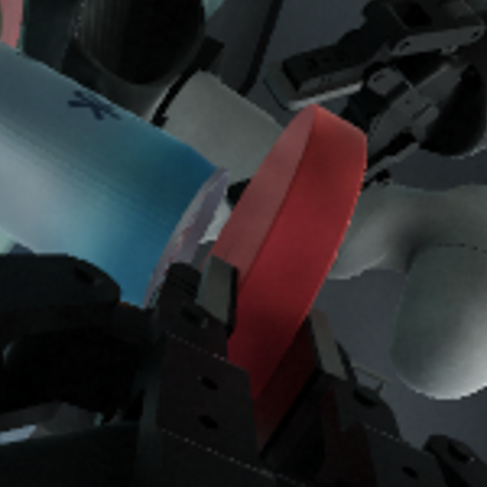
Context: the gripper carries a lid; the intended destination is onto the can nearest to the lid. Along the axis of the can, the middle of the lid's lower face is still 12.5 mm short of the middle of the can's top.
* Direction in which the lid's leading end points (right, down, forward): [-0.87, -0.49, -0.10]
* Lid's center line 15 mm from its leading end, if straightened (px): [272, 289]
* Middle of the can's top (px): [189, 243]
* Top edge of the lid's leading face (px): [306, 104]
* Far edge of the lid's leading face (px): [207, 254]
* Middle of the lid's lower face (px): [222, 262]
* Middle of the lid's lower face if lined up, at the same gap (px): [226, 264]
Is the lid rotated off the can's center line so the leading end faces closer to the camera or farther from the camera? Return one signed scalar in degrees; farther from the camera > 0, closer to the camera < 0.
-10
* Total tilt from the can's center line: 10°
